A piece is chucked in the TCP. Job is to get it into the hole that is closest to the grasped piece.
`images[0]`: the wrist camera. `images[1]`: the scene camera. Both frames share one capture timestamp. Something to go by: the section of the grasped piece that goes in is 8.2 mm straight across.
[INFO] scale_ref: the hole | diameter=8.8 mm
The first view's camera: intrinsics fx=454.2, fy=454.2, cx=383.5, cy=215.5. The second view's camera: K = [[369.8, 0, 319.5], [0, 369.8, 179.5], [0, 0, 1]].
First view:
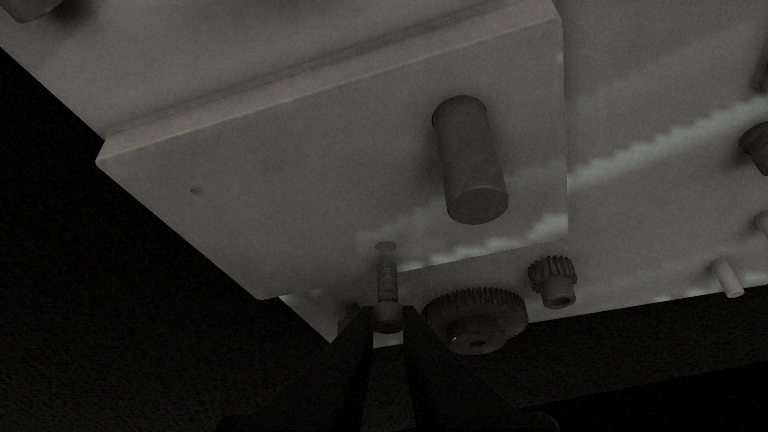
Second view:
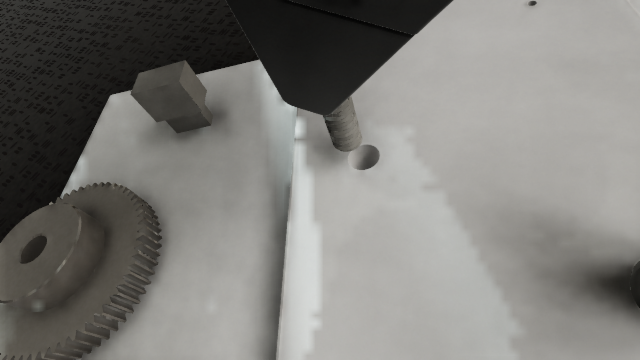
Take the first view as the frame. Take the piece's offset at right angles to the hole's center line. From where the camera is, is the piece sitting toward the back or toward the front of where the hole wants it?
back

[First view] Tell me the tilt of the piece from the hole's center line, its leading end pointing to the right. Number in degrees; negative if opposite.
1.2
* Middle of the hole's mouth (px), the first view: (385, 247)
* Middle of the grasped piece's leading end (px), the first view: (387, 265)
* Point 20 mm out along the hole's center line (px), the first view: (387, 288)
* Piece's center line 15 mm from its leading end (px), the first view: (387, 296)
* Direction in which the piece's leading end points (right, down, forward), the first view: [-0.01, -0.77, 0.63]
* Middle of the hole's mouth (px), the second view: (363, 156)
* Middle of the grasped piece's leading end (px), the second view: (347, 141)
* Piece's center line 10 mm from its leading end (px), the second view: (339, 115)
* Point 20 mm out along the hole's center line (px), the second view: (348, 108)
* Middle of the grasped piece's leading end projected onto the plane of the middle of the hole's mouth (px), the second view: (353, 156)
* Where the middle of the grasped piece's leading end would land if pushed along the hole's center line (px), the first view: (386, 251)

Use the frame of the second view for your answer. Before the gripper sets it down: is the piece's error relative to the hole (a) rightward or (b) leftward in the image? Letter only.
b

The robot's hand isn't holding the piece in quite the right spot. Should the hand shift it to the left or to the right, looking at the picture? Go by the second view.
It should shift it to the right.

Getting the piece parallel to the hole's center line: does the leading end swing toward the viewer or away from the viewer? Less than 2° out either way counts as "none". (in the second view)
none
